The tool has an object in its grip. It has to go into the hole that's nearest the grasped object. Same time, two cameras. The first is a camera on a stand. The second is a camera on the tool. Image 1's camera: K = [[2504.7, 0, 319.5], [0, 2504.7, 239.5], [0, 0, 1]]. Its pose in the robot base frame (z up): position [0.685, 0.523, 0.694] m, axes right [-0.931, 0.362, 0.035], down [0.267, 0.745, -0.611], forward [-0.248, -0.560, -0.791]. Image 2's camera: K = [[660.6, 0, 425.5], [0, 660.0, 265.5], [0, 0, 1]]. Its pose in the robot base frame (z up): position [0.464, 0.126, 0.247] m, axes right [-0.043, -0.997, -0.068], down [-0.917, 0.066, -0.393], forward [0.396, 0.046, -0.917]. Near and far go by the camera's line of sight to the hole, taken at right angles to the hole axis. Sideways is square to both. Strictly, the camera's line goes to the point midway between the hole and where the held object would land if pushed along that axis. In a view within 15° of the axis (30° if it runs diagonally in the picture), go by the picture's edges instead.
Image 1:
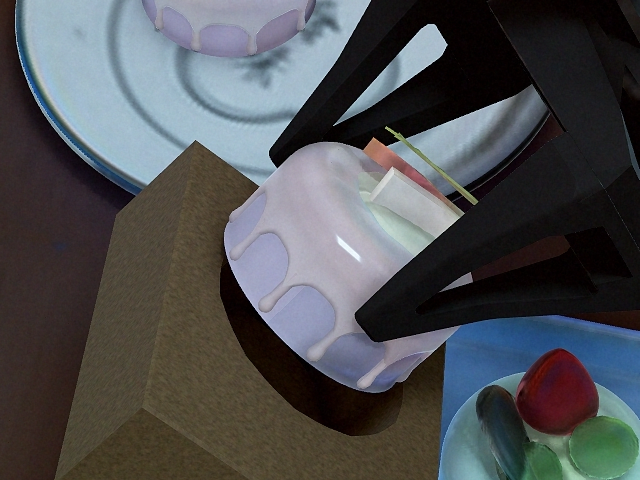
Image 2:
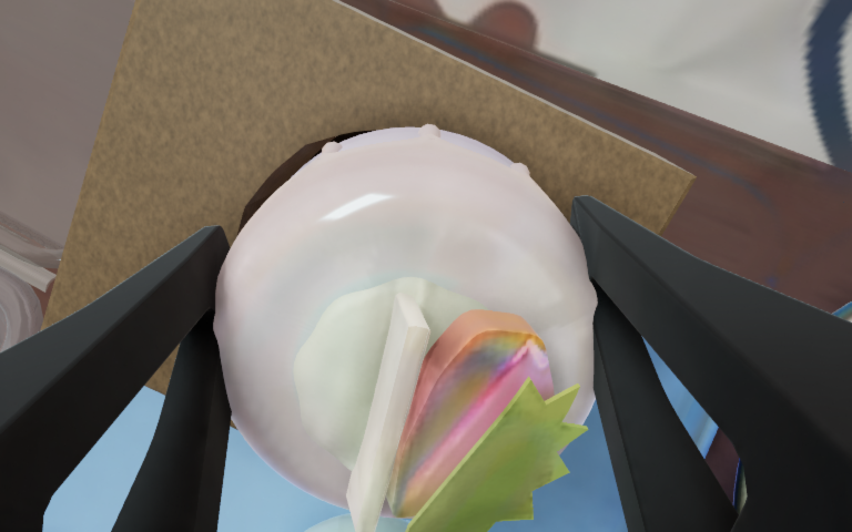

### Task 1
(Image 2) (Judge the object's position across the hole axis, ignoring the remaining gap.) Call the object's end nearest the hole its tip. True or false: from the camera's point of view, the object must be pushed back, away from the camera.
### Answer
True
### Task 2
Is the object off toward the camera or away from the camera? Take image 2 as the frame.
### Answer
toward the camera
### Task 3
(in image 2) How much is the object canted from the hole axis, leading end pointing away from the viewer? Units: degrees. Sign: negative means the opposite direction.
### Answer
0
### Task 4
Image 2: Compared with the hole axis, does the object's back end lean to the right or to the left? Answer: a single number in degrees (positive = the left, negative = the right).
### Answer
-8
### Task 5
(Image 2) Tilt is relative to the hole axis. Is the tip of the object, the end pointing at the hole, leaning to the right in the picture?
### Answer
No
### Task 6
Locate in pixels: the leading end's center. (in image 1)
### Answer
(312, 302)
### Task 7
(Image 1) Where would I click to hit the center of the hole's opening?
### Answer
(313, 333)
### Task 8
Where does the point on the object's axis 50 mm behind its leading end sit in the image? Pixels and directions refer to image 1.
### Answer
(431, 187)
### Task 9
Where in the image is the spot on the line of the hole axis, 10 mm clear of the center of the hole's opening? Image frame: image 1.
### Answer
(336, 314)
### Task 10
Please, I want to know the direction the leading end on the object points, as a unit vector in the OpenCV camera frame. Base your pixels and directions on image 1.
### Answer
[-0.66, 0.64, 0.39]
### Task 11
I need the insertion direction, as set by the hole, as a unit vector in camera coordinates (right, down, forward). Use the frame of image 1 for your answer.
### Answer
[-0.65, 0.57, 0.51]
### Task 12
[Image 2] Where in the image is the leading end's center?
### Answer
(411, 286)
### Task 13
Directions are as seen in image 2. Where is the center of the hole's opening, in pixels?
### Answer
(382, 288)
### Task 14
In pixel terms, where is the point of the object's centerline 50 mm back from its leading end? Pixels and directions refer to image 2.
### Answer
(406, 421)
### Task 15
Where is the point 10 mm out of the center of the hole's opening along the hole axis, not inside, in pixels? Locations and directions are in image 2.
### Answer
(373, 303)
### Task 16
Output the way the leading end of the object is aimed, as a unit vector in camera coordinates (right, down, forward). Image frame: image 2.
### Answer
[-0.01, -0.35, 0.94]
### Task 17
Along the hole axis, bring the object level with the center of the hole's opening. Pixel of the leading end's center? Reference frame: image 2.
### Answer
(414, 279)
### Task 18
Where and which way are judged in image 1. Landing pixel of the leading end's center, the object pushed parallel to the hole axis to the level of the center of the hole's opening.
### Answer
(301, 311)
